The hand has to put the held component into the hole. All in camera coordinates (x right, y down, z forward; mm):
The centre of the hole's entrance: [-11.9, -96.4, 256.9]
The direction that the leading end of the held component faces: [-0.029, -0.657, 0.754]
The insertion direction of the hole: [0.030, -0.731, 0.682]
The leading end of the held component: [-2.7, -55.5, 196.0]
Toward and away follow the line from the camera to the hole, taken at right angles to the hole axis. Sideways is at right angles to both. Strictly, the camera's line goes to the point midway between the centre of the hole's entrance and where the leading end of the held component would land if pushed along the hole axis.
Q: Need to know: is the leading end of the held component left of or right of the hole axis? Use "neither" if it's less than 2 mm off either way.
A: right

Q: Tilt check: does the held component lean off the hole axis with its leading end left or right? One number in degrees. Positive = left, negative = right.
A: +2.6

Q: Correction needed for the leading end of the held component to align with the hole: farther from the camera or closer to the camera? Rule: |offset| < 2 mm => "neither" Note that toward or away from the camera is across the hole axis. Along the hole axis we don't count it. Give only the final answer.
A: farther

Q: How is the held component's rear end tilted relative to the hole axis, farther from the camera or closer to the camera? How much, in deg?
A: closer, 6.3°
